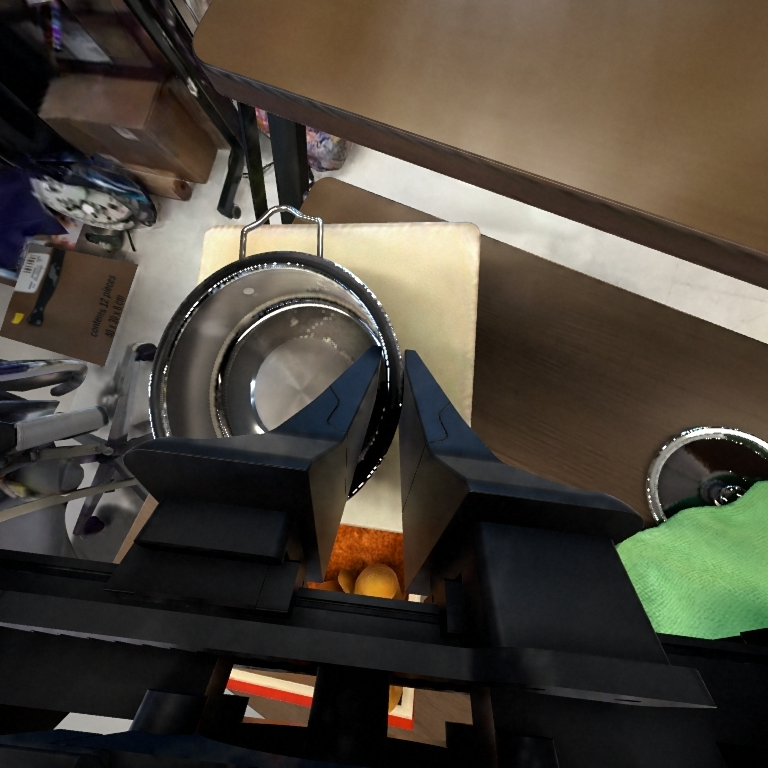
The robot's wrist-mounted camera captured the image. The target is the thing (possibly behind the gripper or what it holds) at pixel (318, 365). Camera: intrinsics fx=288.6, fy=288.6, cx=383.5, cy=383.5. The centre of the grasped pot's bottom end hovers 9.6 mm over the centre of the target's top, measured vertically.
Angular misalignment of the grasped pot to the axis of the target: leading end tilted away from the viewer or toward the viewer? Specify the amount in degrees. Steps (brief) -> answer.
If it were straight, the grasped pot would be seen about 24° from end-on
It's seen about 27° from end-on
Its rear end leans 27 - 24 = 3° away from the viewer, so its leading end points toward the viewer
Final answer: Toward, 3 deg
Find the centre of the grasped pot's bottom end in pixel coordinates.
(303, 390)
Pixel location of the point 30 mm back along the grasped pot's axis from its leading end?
(264, 383)
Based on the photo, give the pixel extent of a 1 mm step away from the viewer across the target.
1.9
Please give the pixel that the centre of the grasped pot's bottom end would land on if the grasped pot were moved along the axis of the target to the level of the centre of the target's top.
(311, 391)
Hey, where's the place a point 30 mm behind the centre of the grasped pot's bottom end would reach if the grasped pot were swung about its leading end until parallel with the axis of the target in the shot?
(268, 384)
